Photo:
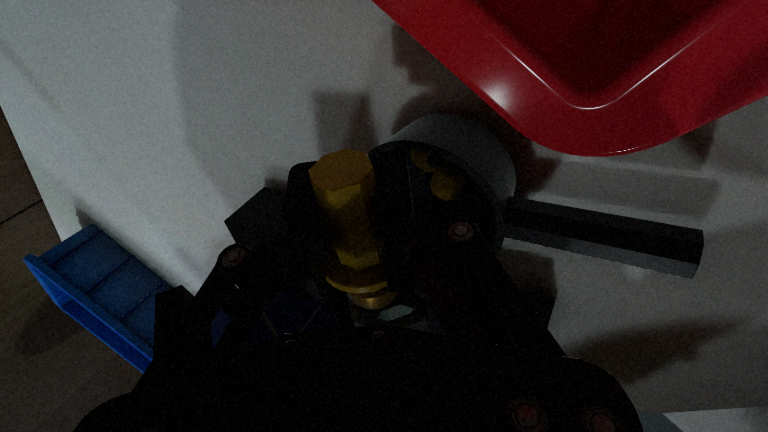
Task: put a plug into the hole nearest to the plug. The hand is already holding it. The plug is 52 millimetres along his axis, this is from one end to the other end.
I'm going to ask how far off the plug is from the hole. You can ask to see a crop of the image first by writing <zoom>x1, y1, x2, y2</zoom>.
<zoom>230, 80, 540, 390</zoom>
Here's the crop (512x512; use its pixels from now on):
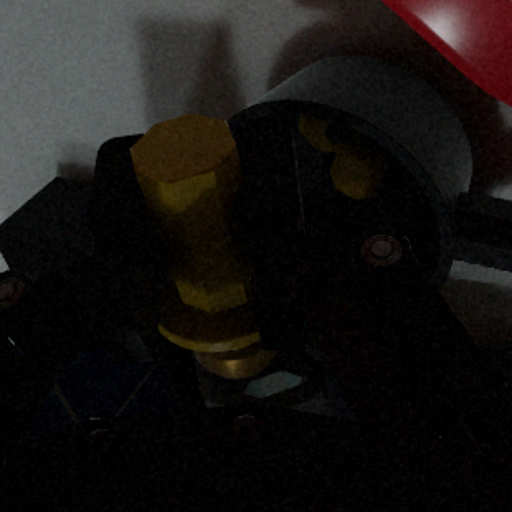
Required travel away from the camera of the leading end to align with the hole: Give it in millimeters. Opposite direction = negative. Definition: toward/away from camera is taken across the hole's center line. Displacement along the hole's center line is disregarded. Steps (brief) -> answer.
Leading end at (240, 347), hole at (264, 352)
Gap along the axis ≈ 3.9 mm
Pushed straight in, it lands at (244, 359)
Its miss has a component of 1.2 px toward the camera
Scale that way ≈ 3.74 px/mm
Offset = 1.2 / 3.74 = 0.3 mm
Answer: 0.3
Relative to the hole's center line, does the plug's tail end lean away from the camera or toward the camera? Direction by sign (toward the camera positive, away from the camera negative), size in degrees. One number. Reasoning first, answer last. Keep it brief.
If it were straight, the plug would be seen about 42° from end-on
It's seen about 36° from end-on
Its tail end leans 42 - 36 = 6° toward the camera, so its leading end points away from the camera
Answer: 6
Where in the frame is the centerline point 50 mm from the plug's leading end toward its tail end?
(184, 155)
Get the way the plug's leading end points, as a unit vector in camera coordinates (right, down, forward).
[0.15, 0.70, 0.70]
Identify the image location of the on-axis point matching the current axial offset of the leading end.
(261, 340)
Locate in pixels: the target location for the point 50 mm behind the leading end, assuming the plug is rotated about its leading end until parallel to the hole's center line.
(181, 136)
